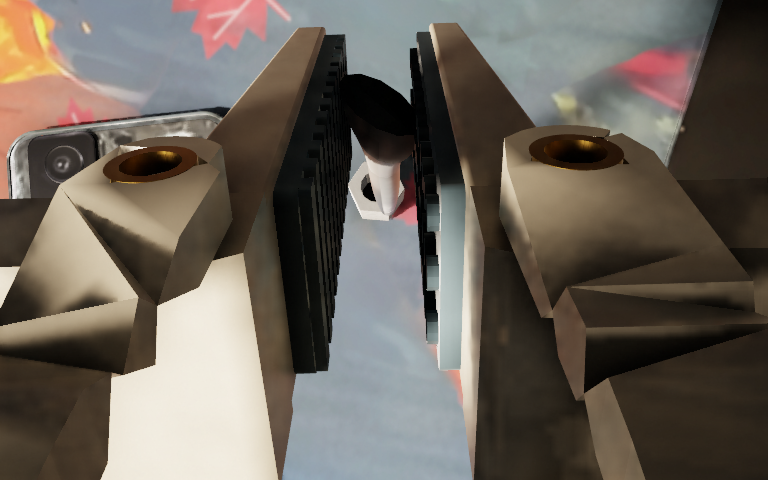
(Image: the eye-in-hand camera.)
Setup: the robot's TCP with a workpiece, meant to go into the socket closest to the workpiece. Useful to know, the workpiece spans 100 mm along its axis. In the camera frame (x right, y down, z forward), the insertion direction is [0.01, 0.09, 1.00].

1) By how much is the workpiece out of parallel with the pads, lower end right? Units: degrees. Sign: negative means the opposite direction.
0
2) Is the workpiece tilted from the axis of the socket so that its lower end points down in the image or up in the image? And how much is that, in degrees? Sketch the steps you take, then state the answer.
Lower end at (387, 209)
50 mm back along its center line: (384, 175)
If it were straight, that would be at (386, 174)
The difference has a component of 1.0 px down in the image
At about 4.98 px/mm, that's 1.0 / 4.98 = 0.2 mm
Its rear end leans asin(0.2 / 50) = 0° that way
Final answer: 0°
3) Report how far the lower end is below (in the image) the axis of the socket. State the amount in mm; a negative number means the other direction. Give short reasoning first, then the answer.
Lower end at (387, 209), socket at (376, 186)
Gap along the axis ≈ 18.2 mm
Pushed straight in, it lands at (387, 217)
Its miss has a component of 30.9 px down in the image
Scale that way ≈ 3.33 px/mm
Offset = 30.9 / 3.33 = 9.3 mm
Final answer: 9.3
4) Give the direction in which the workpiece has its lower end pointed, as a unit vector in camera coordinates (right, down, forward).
[0.02, 0.09, 1.00]
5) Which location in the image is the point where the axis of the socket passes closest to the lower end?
(374, 175)
